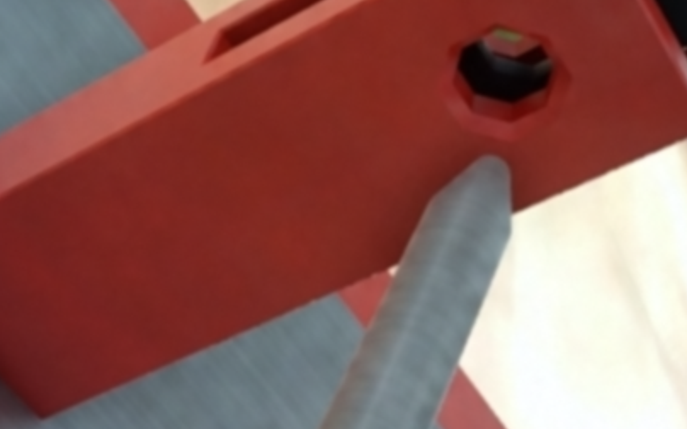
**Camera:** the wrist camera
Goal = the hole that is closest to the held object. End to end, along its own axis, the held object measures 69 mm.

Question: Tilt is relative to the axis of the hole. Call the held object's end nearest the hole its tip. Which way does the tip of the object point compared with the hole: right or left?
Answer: Right
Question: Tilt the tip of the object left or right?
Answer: Left
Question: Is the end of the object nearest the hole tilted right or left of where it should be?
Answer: right
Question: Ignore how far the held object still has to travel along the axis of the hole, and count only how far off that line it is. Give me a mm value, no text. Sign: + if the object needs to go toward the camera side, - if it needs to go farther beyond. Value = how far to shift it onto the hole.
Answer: 2
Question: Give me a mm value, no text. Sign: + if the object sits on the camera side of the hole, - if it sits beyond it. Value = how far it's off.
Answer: -2
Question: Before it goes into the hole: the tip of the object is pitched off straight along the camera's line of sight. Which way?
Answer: Toward the lens
